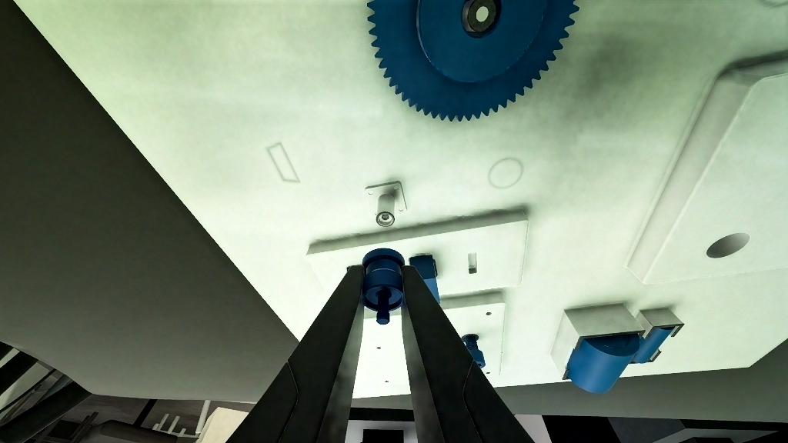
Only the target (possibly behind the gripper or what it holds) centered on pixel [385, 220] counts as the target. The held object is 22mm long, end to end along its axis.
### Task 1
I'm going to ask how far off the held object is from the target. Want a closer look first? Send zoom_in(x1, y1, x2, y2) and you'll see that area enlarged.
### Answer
zoom_in(290, 180, 460, 350)
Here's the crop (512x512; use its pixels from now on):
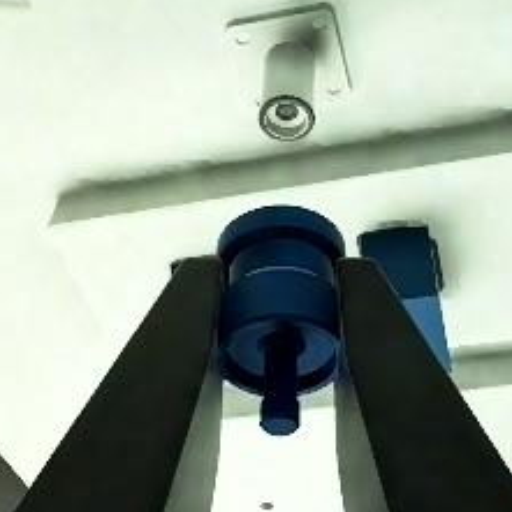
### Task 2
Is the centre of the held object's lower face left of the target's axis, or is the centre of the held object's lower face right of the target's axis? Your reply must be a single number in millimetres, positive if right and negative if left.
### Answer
+0.2
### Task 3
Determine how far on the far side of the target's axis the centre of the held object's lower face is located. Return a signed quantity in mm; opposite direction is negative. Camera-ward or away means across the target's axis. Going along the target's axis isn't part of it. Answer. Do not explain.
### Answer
-3.4
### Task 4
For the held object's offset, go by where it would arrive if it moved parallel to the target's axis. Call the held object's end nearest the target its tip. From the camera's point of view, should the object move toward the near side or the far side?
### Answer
Toward the far side.
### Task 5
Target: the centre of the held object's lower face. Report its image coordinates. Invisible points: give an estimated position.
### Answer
[281, 248]
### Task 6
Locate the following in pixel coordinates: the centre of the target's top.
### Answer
[286, 120]
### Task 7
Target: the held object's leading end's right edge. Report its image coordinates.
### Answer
[345, 250]
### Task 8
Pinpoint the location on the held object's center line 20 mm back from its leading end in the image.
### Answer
[278, 403]
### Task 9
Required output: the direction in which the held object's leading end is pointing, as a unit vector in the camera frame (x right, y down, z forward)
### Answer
[-0.02, -0.61, 0.79]
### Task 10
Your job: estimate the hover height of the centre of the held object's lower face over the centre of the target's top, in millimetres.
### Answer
29.0 mm
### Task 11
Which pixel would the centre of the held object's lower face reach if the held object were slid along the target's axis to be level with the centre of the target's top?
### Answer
[288, 102]
